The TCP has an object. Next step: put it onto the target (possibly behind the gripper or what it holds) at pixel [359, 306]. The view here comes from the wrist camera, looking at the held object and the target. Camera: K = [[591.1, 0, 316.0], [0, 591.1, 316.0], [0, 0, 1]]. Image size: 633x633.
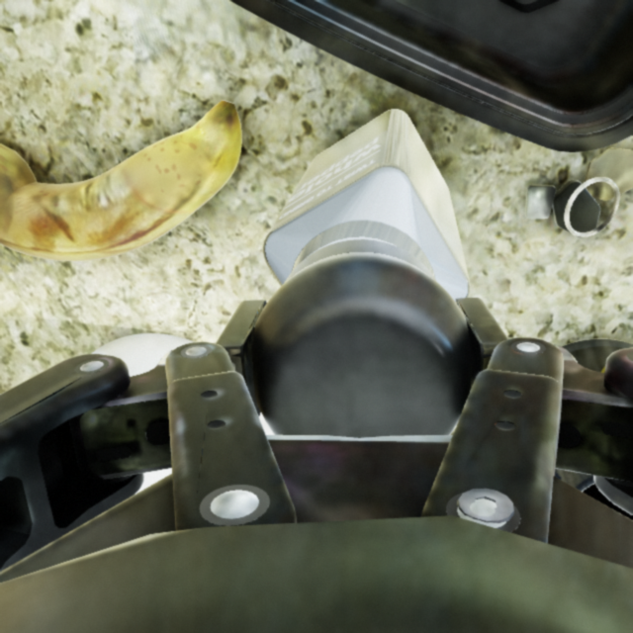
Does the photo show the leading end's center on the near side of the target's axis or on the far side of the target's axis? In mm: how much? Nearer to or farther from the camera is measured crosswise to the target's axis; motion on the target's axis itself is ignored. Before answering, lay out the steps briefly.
Leading end at [360, 321], target at [359, 306]
Gap along the axis ≈ 5.7 mm
Pushed straight on, it lands at [361, 311]
Its miss has a component of 5.2 px to the far side
Scale that way ≈ 3.11 px/mm
Offset = 5.2 / 3.11 = 1.7 mm
=> 1.7 mm to the far side
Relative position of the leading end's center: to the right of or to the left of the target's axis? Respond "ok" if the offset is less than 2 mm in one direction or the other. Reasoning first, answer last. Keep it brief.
Leading end at [360, 321], target at [359, 306]
Gap along the axis ≈ 5.7 mm
Pushed straight on, it lands at [361, 311]
Its miss has a component of 2.7 px right
Scale that way ≈ 3.5 px/mm
Offset = 2.7 / 3.5 = 0.8 mm
=> ok
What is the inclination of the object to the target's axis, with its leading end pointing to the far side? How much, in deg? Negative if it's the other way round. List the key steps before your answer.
Leading end at [360, 321]
30 mm back along its center line: [360, 371]
If it were straight, that would be at [351, 381]
The difference has a component of 11.0 px to the near side
At about 3.59 px/mm, that's 11.0 / 3.59 = 3.1 mm
Its back end leans asin(3.1 / 30) = 6° that way, so its leading end points to the far side
=> 6
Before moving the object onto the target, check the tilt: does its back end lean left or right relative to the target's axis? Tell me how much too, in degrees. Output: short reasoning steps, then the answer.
Leading end at [360, 321]
30 mm back along its center line: [360, 371]
If it were straight, that would be at [351, 381]
The difference has a component of 8.0 px right
At about 4.31 px/mm, that's 8.0 / 4.31 = 1.9 mm
Its back end leans asin(1.9 / 30) = 4° that way, so its leading end points left
=> 4° right
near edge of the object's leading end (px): [372, 239]
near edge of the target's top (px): [370, 236]
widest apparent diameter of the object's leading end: 170 px
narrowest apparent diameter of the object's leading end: 156 px
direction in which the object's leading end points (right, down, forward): [0.06, -0.38, 0.92]
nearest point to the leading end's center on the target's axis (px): [358, 315]
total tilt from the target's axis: 7°
